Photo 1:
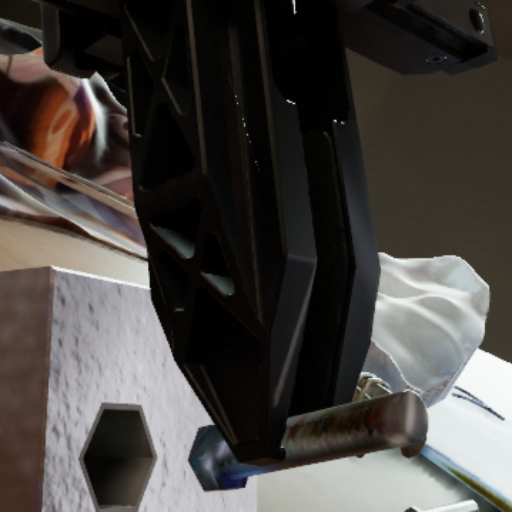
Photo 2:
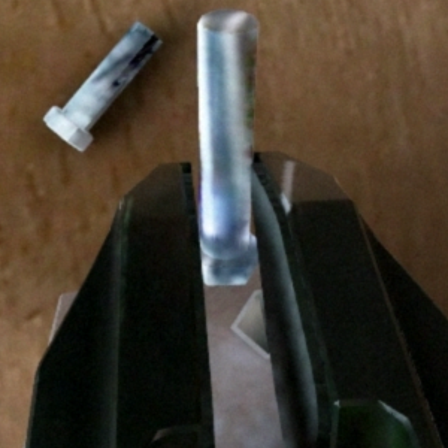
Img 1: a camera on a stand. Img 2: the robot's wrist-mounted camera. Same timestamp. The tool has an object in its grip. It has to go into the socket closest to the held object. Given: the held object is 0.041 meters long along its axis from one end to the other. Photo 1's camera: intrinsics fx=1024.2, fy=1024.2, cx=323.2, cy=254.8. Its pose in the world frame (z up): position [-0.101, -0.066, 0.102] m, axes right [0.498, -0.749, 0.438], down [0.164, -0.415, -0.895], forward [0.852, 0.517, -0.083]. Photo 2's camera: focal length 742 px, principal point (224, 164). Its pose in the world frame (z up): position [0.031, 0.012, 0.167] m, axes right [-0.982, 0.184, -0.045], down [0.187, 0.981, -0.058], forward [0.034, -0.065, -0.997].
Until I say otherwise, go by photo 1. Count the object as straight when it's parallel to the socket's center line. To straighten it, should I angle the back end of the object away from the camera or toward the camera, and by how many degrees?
Away from the camera, 11 degrees
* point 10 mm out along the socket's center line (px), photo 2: (279, 266)
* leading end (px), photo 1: (212, 459)
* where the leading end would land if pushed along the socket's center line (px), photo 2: (237, 325)
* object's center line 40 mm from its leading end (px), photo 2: (229, 25)
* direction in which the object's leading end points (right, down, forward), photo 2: [-0.02, 0.82, 0.57]
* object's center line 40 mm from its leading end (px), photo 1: (409, 416)

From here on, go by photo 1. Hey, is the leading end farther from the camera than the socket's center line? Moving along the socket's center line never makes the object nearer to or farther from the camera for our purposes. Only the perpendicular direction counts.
yes

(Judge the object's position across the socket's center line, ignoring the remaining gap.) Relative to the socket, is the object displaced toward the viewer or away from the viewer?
Away from the viewer
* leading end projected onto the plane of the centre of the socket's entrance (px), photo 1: (153, 458)
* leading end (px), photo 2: (223, 263)
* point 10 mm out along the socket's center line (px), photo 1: (169, 458)
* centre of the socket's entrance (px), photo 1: (119, 458)
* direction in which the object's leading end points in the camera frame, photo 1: [-0.75, 0.27, 0.61]
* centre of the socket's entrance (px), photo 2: (288, 317)
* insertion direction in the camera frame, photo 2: [0.18, 0.88, 0.44]
